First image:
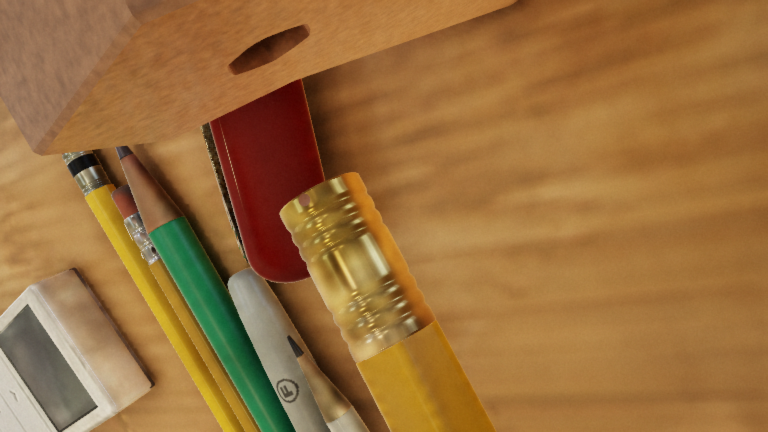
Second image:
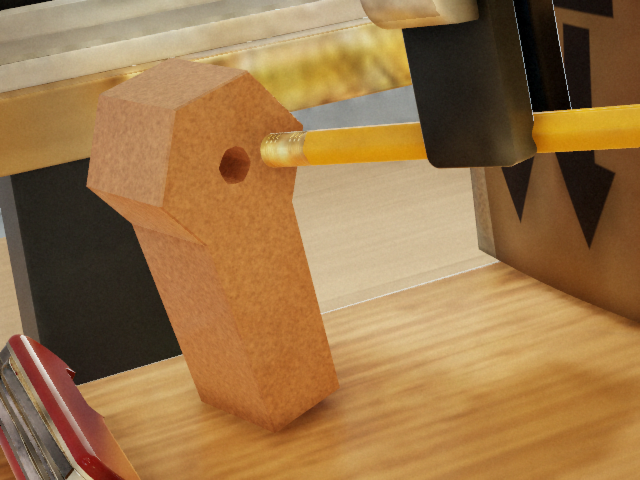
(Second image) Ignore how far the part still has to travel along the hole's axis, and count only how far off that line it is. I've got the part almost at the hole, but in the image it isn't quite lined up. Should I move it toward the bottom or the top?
bottom

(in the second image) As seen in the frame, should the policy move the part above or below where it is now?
Below

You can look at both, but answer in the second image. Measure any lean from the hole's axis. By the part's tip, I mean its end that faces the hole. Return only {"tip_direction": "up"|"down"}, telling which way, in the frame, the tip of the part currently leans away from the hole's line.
{"tip_direction": "down"}

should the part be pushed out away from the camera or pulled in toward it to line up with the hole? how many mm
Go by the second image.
pushed out away from the camera, 1.2 mm
